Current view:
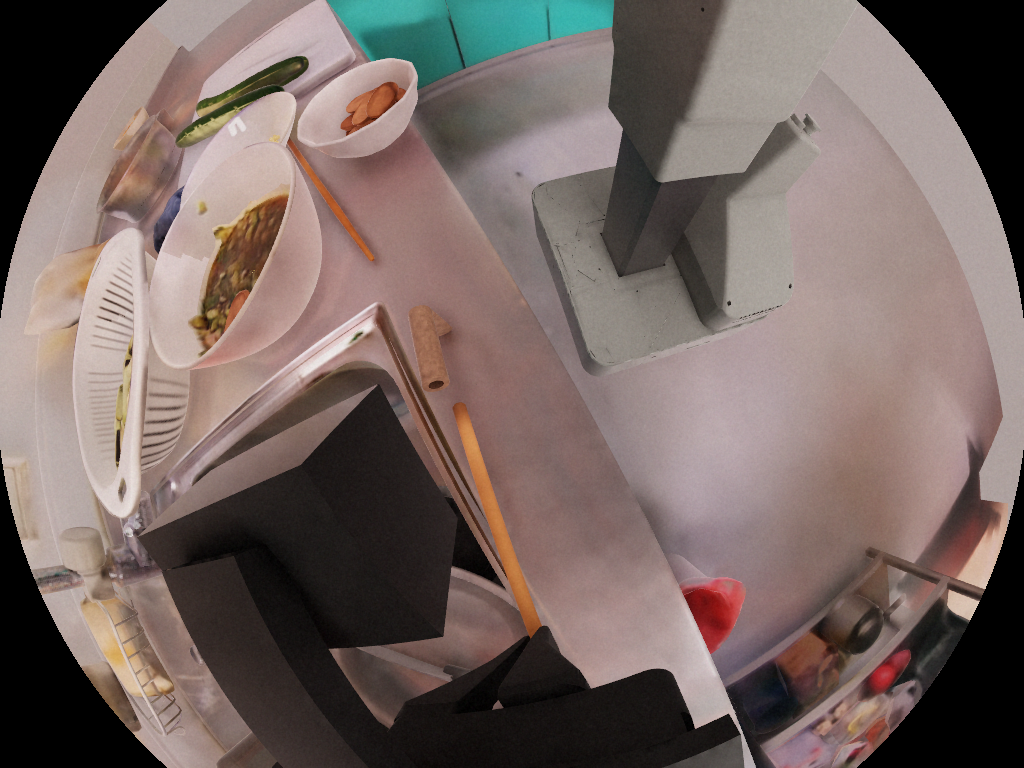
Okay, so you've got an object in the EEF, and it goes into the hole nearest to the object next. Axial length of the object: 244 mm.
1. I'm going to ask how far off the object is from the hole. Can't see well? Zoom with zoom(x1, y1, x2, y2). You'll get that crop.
zoom(390, 350, 490, 450)
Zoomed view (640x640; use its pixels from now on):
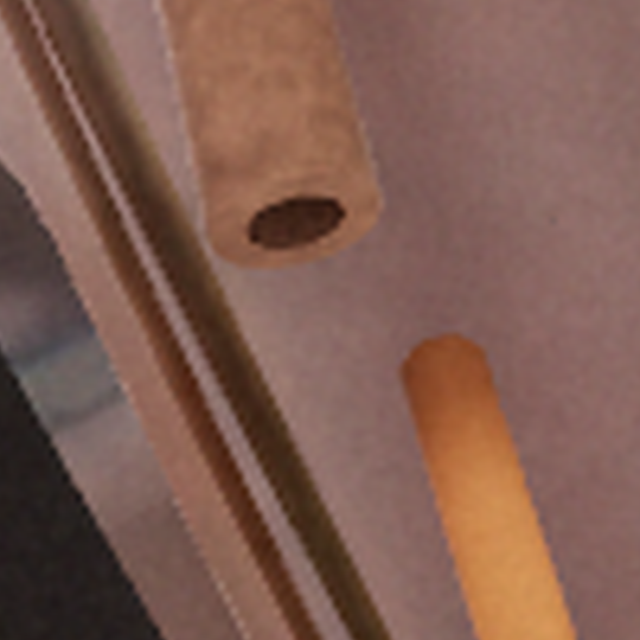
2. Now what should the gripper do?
Shift the object 8 mm left and 7 mm toward the camera. Then push it straight in.
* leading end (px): [437, 349]
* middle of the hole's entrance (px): [295, 222]
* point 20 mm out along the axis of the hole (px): [353, 455]
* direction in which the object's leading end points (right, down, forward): [-0.32, -0.85, 0.42]
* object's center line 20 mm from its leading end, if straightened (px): [503, 584]
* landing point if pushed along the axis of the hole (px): [406, 238]
